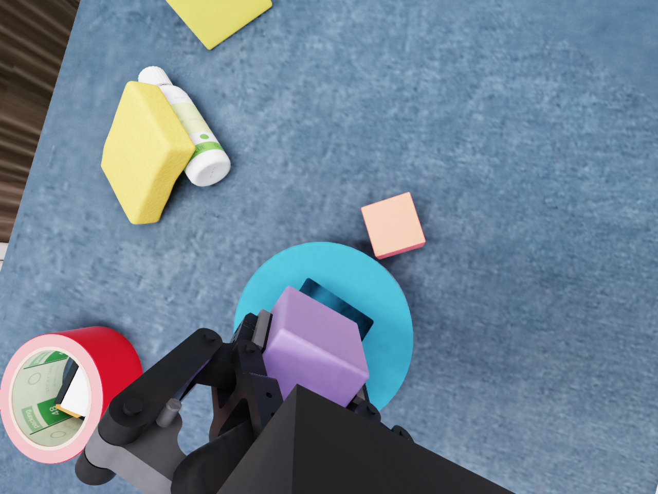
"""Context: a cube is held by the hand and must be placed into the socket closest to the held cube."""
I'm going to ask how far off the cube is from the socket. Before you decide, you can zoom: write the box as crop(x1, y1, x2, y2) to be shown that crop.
crop(220, 220, 460, 460)
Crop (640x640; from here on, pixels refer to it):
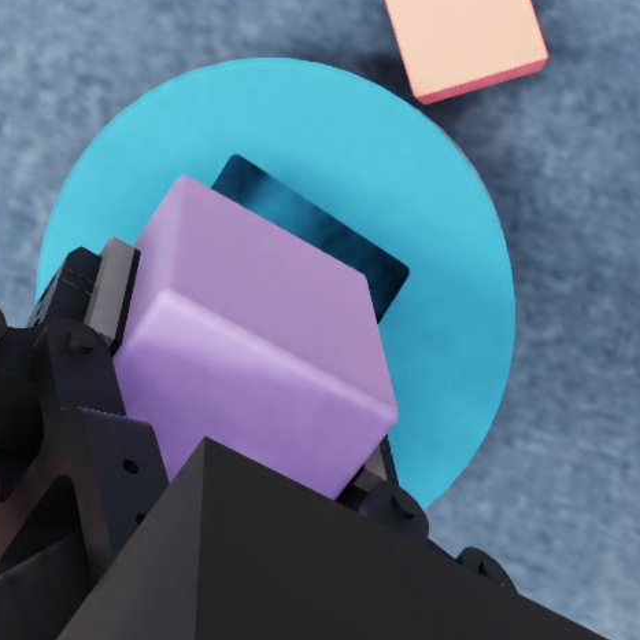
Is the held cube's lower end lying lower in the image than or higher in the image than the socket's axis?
Higher
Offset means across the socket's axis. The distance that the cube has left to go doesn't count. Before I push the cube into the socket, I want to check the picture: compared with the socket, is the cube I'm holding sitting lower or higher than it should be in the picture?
higher
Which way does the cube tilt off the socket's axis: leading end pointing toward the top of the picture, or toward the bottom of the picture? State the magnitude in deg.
Up, 22.5°
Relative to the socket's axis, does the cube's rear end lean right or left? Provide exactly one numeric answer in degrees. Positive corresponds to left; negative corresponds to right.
-13.3
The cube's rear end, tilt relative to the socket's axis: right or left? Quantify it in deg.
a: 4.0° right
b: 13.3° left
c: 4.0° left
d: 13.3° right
d
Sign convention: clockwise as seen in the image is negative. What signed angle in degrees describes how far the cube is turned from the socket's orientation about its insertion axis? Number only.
-2.1
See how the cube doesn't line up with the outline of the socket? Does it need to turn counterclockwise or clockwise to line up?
counterclockwise
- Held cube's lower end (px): (216, 310)
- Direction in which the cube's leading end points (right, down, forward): [-0.05, -0.30, 0.95]
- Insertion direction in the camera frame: [0.20, 0.08, 0.98]
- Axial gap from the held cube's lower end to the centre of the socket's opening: 27 mm
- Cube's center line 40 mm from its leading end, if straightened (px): (158, 344)
